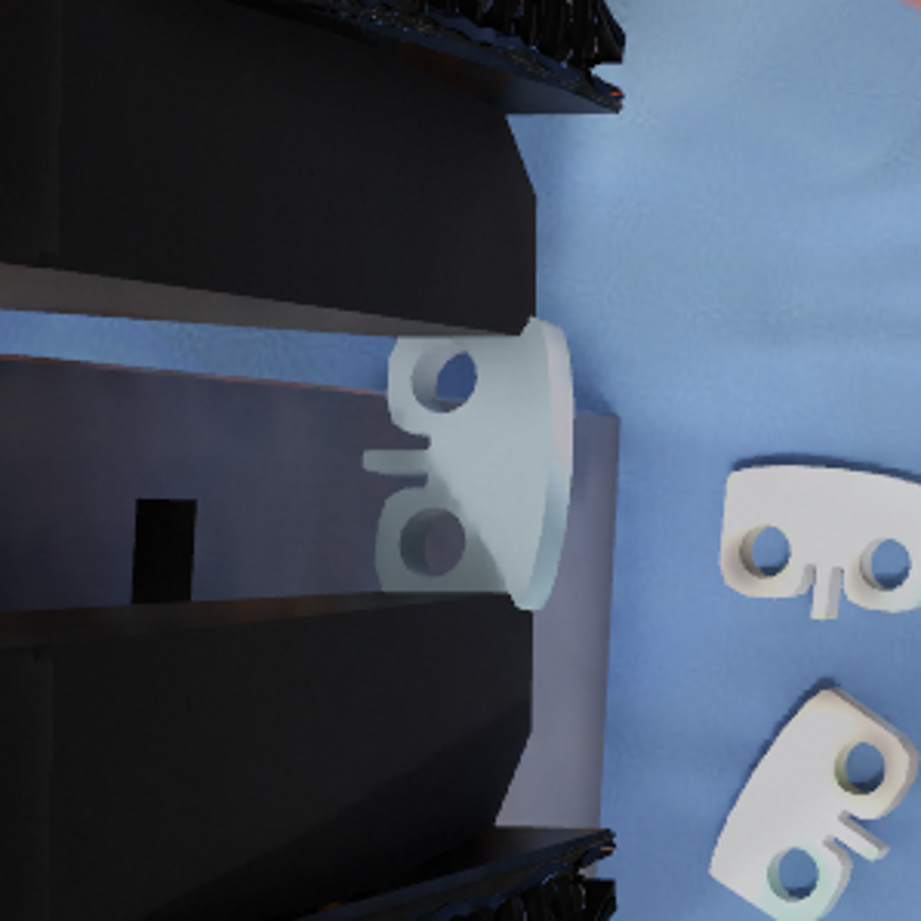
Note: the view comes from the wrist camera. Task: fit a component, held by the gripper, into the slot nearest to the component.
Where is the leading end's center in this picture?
(375, 462)
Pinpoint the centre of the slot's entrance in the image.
(157, 672)
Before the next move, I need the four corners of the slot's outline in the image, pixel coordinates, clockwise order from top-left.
(136, 498), (196, 500), (176, 842), (115, 852)
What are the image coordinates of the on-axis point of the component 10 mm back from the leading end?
(526, 463)
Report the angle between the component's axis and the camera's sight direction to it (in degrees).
62°
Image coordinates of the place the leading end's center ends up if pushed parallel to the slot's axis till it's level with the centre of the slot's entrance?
(199, 456)
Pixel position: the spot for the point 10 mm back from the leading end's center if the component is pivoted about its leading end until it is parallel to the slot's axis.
(527, 468)
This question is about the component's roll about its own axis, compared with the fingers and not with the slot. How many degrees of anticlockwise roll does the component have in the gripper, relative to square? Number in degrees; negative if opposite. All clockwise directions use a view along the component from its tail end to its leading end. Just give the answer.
-7
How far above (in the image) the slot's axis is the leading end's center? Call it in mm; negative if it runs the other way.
14
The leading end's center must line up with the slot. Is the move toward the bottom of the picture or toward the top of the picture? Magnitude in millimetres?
Down, 14 mm
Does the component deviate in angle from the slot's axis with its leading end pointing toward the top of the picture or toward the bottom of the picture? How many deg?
Down, 2°
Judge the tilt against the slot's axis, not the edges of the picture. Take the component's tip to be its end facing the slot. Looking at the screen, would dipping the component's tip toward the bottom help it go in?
No
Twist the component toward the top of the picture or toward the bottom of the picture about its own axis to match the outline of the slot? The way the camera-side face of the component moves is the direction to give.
Down
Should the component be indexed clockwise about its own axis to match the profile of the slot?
No
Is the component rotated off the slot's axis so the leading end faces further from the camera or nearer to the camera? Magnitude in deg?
Further, 1°
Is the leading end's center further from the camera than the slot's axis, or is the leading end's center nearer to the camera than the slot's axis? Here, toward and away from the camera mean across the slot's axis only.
Further
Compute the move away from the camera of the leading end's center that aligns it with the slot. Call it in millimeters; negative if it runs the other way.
-3
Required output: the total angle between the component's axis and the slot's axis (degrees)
2°
